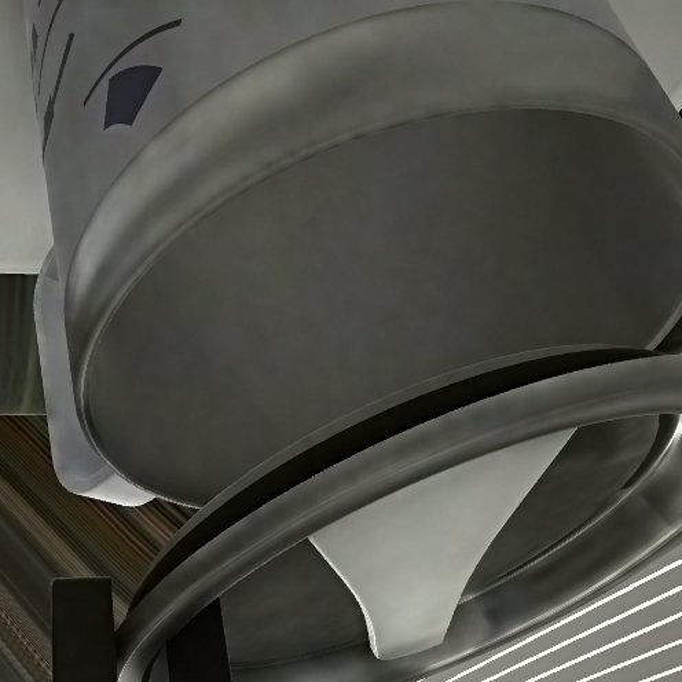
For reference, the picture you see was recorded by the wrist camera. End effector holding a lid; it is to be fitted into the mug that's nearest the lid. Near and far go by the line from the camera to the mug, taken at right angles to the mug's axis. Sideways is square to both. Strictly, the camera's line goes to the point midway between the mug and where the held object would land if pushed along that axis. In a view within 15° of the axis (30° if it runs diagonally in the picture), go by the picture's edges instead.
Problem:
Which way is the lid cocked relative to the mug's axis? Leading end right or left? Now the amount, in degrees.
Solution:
Left, 9°

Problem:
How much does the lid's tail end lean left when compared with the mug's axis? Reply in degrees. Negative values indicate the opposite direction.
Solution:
-9

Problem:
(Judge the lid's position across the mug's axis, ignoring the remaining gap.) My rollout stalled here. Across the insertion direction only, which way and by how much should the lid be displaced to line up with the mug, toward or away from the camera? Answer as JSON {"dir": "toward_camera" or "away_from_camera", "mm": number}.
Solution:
{"dir": "toward_camera", "mm": 6.8}

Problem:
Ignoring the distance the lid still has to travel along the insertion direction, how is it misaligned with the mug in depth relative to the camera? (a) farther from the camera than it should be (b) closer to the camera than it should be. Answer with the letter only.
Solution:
a

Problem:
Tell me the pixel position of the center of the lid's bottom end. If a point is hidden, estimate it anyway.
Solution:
[395, 539]

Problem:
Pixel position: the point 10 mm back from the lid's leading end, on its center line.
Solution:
[426, 600]

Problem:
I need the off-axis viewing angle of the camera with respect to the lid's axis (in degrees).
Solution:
70°

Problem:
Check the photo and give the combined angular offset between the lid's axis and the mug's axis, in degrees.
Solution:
9°
